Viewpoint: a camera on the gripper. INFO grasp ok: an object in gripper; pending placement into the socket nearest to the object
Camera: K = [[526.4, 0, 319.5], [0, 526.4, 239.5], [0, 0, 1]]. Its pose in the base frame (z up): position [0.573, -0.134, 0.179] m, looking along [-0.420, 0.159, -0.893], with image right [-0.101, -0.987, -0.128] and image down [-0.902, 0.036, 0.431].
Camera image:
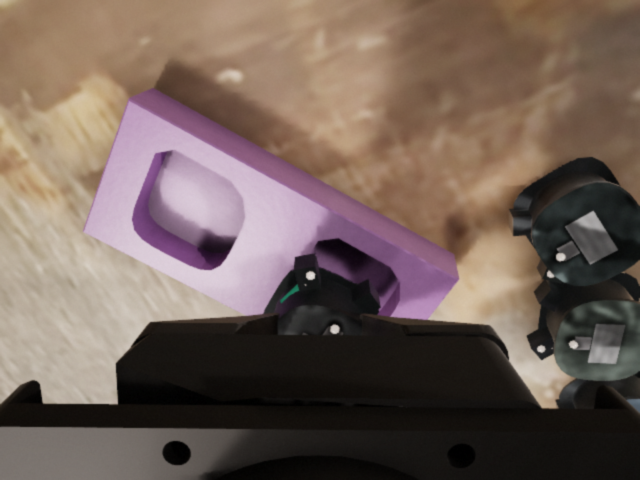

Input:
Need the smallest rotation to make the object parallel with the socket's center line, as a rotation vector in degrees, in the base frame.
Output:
[-7, 3, 0]

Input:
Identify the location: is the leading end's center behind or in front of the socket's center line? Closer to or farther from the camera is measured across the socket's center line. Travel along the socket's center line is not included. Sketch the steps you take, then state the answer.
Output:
Leading end at (322, 309), socket at (343, 296)
Gap along the axis ≈ 8.7 mm
Pushed straight in, it lands at (325, 296)
Its miss has a component of 3.4 px away from the viewer
Scale that way ≈ 2.33 px/mm
Offset = 3.4 / 2.33 = 1.5 mm
Answer: Behind

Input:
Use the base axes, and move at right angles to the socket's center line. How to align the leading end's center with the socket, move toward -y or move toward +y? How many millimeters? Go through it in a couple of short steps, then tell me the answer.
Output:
Move to the right ≈ 6.7 mm, along [-0.25, -0.97, 0.00]
Move away from the viewer ≈ -1.5 mm, along [-0.97, 0.25, 0.00]
y: 6.7 × -0.97 + -1.5 × 0.25 = -6.9 mm
Answer: 6.9 mm -y

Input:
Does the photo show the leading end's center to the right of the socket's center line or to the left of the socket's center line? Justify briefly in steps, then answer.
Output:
Leading end at (322, 309), socket at (343, 296)
Gap along the axis ≈ 8.7 mm
Pushed straight in, it lands at (325, 296)
Its miss has a component of 18.4 px to the left
Scale that way ≈ 2.75 px/mm
Offset = 18.4 / 2.75 = 6.7 mm
Answer: Left

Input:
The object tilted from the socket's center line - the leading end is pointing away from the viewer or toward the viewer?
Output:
Toward

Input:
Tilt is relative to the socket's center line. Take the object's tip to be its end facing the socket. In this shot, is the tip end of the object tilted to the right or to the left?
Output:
It's tilted to the left.

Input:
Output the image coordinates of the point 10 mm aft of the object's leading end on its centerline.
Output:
(322, 326)

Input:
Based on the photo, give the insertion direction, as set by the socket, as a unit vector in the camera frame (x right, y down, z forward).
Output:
[0.13, -0.43, 0.89]

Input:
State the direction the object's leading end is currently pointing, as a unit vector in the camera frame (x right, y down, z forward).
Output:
[0.00, -0.48, 0.88]

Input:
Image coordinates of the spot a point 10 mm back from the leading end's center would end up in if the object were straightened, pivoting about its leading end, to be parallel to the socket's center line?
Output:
(318, 325)
